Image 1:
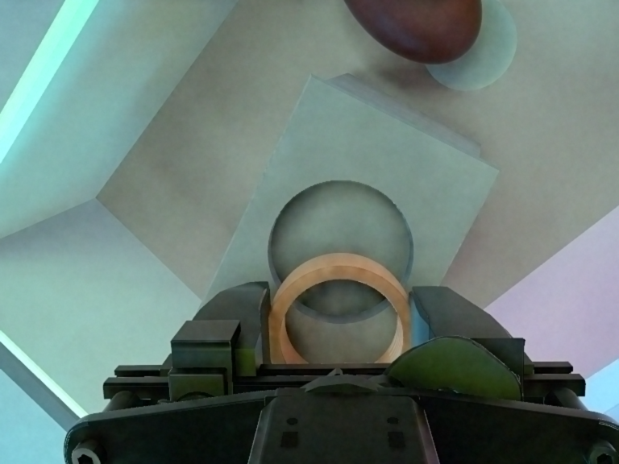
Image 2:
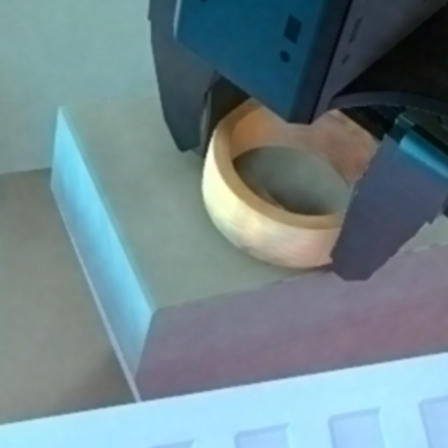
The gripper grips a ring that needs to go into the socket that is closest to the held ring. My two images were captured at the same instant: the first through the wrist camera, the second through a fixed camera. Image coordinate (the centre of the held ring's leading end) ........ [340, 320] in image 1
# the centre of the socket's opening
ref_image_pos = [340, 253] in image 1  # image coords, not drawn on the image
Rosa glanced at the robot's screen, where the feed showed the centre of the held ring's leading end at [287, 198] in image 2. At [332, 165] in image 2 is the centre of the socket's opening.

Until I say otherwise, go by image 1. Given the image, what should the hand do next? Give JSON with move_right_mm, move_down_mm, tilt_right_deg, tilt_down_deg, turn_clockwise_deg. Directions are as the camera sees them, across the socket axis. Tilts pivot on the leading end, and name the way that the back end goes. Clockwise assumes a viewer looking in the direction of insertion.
{"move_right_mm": -0.2, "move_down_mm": -19.2, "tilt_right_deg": 0, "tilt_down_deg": -3, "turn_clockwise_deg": 0}

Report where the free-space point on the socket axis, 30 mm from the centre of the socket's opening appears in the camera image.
[341, 275]

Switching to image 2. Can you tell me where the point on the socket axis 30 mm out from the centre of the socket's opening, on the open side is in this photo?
[369, 78]

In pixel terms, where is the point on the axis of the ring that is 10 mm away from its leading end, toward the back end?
[297, 171]

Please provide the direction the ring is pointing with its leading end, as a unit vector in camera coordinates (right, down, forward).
[-0.33, 0.54, 0.77]

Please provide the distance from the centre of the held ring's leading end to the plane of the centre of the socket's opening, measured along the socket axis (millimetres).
1.6

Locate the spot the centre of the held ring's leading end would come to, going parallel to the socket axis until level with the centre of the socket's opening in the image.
[286, 202]

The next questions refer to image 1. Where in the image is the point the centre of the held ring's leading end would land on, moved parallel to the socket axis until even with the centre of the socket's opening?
[340, 318]
